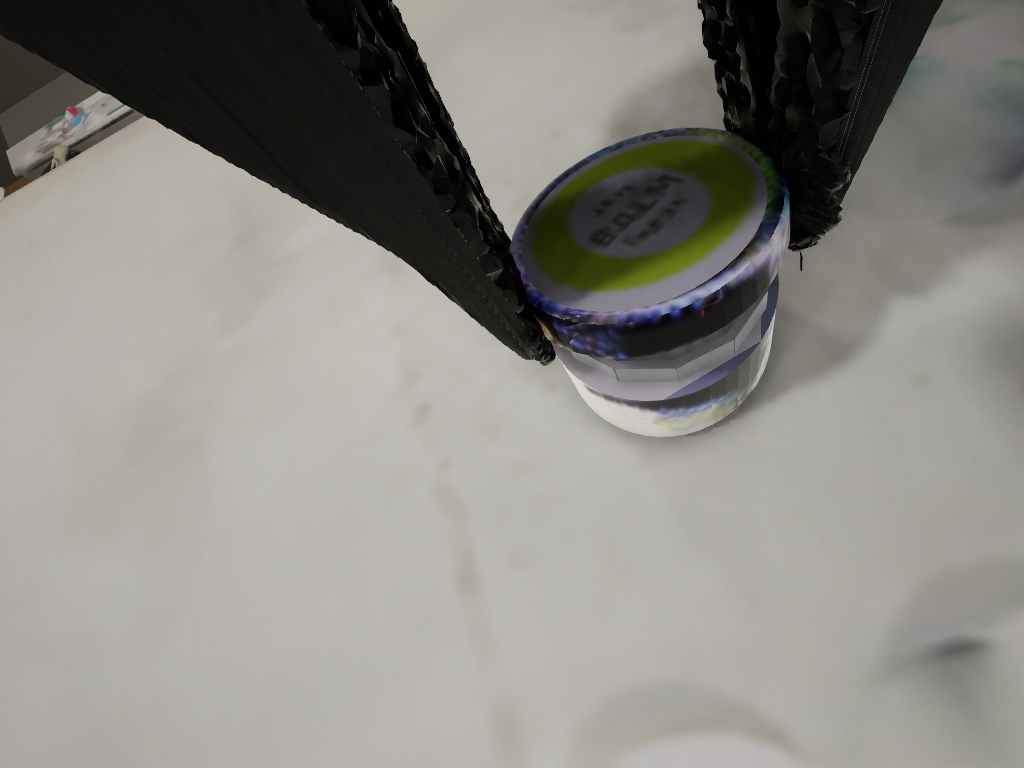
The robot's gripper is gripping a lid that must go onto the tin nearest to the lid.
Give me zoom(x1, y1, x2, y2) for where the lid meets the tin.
zoom(400, 110, 880, 590)
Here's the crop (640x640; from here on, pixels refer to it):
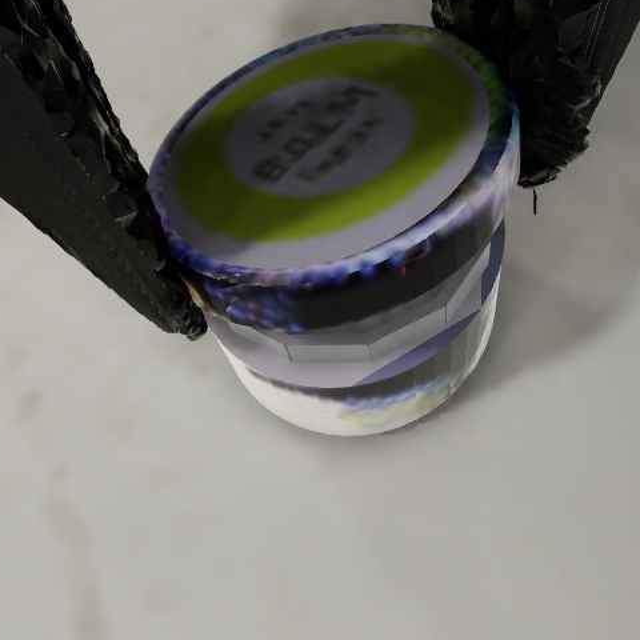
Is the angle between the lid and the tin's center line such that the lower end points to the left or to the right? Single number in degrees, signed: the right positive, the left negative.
2
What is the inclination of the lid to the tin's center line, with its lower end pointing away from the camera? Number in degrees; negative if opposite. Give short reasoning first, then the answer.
Lower end at (325, 185)
10 mm back along its center line: (308, 114)
If it were straight, that would be at (313, 126)
The difference has a component of 13.7 px further from the camera
At about 7.27 px/mm, that's 13.7 / 7.27 = 1.9 mm
Its rear end leans asin(1.9 / 10) = 11° that way, so its lower end points nearer to the camera
=> -11
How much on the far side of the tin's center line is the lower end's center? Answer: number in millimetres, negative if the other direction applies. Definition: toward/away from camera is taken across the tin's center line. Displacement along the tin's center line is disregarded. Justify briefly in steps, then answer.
Lower end at (325, 185), tin at (334, 216)
Gap along the axis ≈ 5.9 mm
Pushed straight on, it lands at (332, 215)
Its miss has a component of 1.7 px further from the camera
Scale that way ≈ 6.72 px/mm
Offset = 1.7 / 6.72 = 0.3 mm
=> 0.3
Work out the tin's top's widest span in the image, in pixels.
301
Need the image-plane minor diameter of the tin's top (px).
235
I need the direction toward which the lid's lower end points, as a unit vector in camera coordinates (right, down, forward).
[0.37, 0.56, 0.74]
